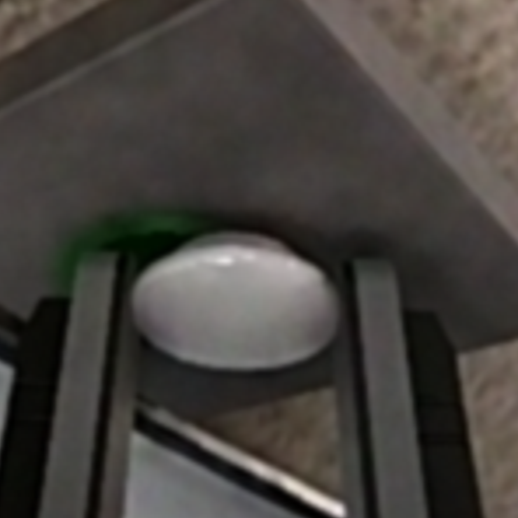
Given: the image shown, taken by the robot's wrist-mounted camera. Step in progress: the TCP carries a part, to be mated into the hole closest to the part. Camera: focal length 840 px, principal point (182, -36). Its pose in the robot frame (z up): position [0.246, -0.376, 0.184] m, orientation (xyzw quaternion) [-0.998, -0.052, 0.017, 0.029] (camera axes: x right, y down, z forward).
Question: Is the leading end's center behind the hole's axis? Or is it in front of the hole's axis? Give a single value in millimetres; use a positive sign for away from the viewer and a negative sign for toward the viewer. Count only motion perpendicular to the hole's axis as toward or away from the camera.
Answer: -12
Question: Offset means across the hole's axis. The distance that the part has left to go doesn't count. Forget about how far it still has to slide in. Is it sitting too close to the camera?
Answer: Yes
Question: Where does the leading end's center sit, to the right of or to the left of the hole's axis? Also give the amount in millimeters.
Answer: right, 9 mm
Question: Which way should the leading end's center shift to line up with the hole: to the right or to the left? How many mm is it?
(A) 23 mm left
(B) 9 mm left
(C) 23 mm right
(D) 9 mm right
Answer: B
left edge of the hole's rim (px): (80, 280)
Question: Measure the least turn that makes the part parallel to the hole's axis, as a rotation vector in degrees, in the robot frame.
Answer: [0, -1, -1]
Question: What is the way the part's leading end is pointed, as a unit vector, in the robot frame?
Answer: [-0.03, 0.67, -0.74]
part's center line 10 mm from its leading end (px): (234, 338)
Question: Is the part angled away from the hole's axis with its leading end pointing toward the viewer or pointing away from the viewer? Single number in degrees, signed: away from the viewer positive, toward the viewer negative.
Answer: -0.1
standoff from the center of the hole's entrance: 3 mm
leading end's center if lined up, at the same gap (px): (175, 306)
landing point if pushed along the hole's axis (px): (236, 253)
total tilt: 1.6 deg
